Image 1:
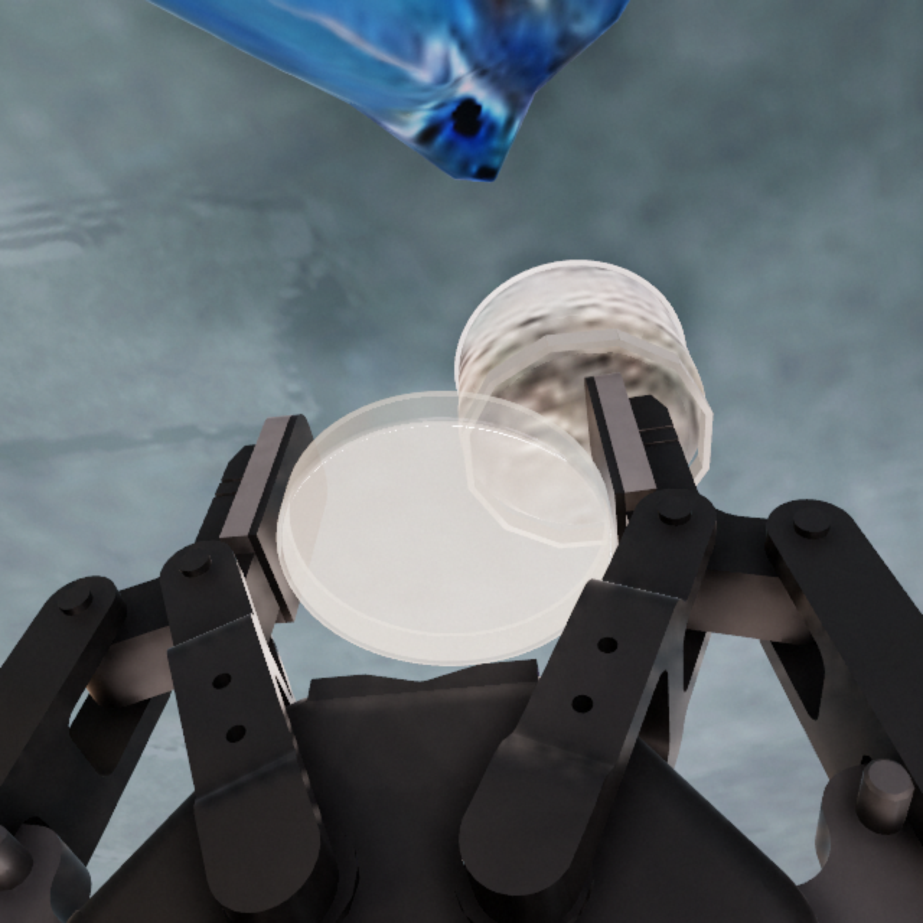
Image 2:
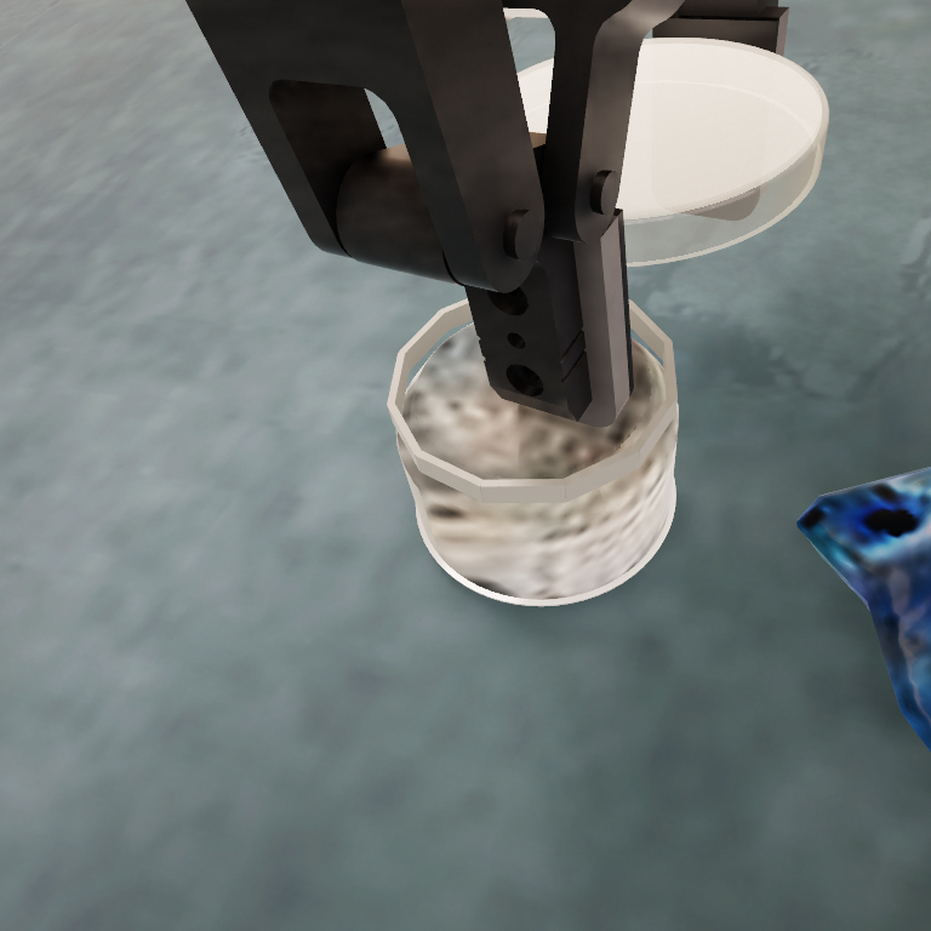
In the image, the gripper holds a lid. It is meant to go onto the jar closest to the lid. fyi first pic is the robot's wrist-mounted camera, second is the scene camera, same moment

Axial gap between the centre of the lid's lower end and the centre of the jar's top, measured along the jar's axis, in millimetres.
26.6 mm
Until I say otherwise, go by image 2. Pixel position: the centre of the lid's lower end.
(630, 161)
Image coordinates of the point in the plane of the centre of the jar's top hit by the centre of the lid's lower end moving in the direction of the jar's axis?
(627, 288)
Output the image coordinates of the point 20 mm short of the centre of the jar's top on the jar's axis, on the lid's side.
(519, 284)
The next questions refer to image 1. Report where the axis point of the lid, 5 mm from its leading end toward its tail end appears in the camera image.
(446, 546)
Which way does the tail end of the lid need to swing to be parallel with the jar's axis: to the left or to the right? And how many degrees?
Right, 1.1°
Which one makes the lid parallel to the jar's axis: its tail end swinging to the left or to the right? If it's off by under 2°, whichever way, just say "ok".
ok
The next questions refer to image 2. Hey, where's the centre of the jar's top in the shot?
(529, 373)
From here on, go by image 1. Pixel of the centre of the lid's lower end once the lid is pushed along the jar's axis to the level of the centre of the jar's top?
(449, 446)
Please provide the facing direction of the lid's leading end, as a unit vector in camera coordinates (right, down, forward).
[0.02, -0.61, 0.79]
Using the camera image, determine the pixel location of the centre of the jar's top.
(587, 452)
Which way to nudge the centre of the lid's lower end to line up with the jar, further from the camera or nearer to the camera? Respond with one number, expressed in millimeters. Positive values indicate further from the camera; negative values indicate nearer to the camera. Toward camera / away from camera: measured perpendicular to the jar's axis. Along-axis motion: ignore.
4.7
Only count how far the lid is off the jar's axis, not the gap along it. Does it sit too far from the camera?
No.
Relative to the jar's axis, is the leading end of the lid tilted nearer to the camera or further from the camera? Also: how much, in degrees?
Nearer, 2.6°
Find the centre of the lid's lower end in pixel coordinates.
(446, 527)
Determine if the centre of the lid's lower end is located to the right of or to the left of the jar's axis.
Left
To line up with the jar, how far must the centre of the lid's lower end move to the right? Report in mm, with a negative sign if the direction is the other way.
28.1
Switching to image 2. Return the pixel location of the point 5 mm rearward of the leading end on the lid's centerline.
(630, 132)
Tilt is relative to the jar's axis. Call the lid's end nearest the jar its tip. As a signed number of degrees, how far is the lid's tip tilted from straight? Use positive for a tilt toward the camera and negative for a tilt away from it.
+2.3°
